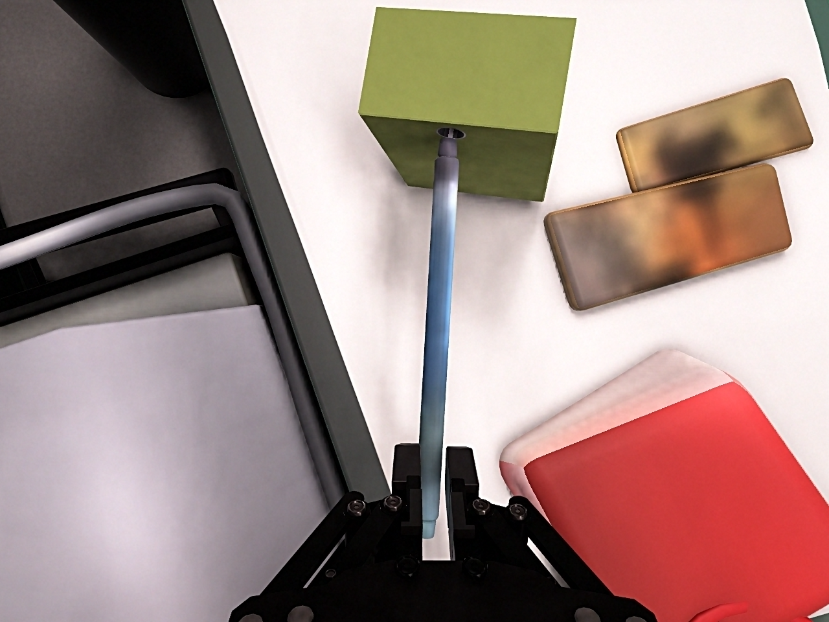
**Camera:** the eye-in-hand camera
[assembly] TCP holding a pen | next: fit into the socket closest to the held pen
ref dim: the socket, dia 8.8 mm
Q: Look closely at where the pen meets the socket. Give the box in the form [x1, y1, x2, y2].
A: [400, 90, 540, 230]
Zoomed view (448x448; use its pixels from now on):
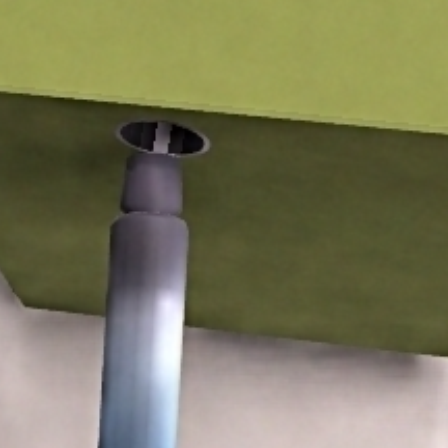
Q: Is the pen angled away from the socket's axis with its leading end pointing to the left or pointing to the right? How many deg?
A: left, 6 degrees
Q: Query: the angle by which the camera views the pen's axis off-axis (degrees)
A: 74 degrees
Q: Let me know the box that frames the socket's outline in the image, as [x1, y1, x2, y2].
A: [120, 121, 204, 154]
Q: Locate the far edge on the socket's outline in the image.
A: (159, 153)
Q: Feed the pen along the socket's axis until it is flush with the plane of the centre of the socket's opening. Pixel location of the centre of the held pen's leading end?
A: (157, 138)
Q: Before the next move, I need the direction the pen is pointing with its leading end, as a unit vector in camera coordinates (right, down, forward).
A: [0.06, -1.00, -0.03]
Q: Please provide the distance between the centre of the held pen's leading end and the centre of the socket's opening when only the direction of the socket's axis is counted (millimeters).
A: 2.3 mm
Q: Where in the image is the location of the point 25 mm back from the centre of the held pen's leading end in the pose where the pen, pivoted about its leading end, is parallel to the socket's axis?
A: (113, 399)
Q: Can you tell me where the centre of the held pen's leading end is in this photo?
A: (153, 160)
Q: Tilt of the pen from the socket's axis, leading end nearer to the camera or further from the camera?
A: nearer
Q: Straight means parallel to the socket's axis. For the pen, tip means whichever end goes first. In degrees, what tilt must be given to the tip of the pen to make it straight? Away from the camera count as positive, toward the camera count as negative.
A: +3°
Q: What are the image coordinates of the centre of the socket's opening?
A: (162, 138)
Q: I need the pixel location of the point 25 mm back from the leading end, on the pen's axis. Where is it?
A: (139, 404)
